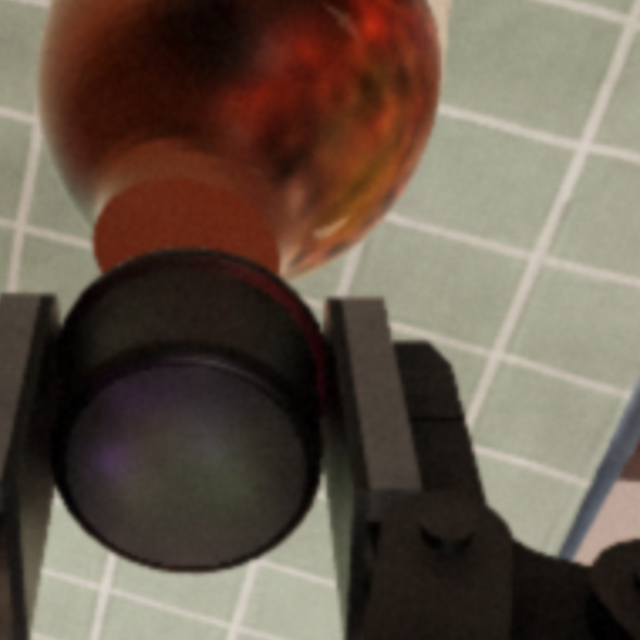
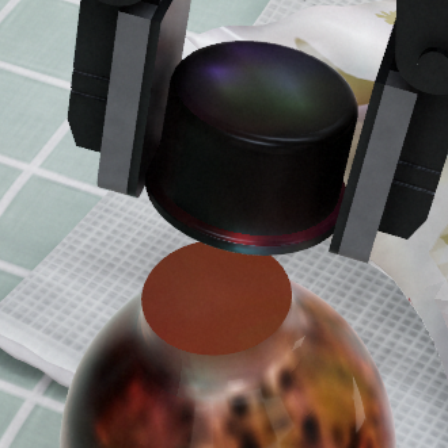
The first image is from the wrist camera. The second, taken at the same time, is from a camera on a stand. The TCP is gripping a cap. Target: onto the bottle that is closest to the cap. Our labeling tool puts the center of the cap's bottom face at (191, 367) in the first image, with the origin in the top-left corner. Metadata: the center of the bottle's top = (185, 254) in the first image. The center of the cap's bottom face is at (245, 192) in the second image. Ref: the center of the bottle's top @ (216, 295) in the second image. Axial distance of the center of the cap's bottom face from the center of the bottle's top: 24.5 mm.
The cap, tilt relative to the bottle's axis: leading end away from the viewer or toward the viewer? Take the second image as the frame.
Toward

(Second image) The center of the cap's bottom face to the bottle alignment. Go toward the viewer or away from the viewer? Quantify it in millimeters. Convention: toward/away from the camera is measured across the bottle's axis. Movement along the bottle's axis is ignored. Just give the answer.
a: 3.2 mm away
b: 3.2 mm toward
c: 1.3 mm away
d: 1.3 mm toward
d

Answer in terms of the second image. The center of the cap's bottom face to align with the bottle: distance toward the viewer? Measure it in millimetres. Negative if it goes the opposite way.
1.3

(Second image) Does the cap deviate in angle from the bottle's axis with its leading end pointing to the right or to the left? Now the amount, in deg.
12° left

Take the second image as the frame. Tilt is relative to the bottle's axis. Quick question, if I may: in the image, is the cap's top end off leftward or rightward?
It is off 12° rightward.

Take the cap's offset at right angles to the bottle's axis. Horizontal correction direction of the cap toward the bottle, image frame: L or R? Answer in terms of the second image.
L

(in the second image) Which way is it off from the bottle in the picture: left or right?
Right

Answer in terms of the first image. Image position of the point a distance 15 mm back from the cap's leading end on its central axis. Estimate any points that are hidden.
(186, 437)

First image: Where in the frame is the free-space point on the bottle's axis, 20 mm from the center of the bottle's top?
(156, 355)

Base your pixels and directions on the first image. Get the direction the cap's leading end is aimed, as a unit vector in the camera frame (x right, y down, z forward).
[0.08, -0.37, 0.93]

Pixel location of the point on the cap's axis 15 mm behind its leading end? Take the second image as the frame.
(260, 118)

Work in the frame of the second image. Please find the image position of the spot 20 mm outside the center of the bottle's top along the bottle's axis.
(210, 218)

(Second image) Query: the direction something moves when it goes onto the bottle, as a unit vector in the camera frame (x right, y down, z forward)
[0.02, 0.70, 0.72]

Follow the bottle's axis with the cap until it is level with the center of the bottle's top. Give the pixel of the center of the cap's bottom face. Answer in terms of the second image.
(251, 287)

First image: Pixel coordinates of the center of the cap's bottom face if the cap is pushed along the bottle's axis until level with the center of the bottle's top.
(224, 241)

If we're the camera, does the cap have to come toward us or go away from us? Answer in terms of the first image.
away from us

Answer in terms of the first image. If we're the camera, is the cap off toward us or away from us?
toward us
